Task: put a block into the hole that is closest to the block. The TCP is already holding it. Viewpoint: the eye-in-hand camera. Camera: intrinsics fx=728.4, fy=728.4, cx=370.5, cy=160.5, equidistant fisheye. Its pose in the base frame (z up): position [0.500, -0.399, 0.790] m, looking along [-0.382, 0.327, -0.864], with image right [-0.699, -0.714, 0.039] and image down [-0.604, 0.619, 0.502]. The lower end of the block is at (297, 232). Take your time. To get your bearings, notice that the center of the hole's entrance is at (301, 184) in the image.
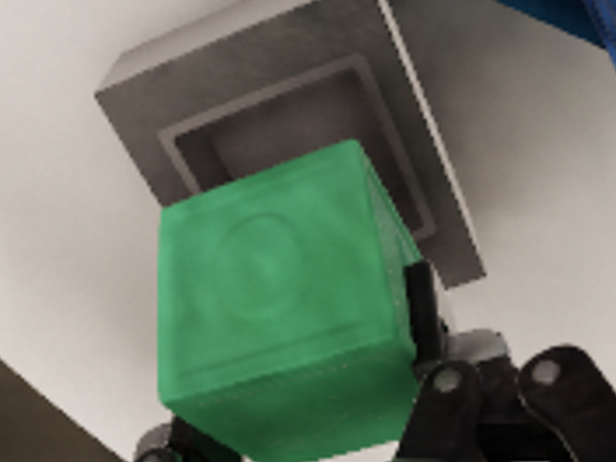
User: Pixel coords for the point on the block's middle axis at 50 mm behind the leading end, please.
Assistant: (319, 404)

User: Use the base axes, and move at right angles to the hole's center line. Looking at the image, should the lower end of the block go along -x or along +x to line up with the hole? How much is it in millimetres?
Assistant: +x, 0.4 mm

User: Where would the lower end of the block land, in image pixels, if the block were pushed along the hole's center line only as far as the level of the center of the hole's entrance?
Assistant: (300, 187)

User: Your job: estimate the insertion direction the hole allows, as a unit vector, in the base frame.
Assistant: [0.00, 0.00, -1.00]

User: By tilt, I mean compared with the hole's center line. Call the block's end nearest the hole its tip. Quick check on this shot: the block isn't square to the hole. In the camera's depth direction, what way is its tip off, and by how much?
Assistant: Toward the camera, 16°

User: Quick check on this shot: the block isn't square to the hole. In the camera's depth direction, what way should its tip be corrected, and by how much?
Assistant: Away from the camera, 16°

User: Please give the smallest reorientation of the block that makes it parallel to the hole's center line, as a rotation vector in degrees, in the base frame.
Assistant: [7, 17, 0]

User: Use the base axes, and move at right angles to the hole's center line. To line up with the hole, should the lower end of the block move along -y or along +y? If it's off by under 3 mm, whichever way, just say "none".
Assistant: none

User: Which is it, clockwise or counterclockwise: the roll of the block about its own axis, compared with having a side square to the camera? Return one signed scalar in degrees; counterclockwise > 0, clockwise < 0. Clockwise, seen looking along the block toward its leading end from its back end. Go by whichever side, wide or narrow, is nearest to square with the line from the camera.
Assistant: 20

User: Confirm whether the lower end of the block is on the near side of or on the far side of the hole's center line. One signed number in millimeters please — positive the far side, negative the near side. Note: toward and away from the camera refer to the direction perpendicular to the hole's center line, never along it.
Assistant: 1.0

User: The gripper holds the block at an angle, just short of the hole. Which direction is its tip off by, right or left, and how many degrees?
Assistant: Left, 9 degrees

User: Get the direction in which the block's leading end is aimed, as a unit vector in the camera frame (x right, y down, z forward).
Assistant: [-0.16, -0.72, 0.67]
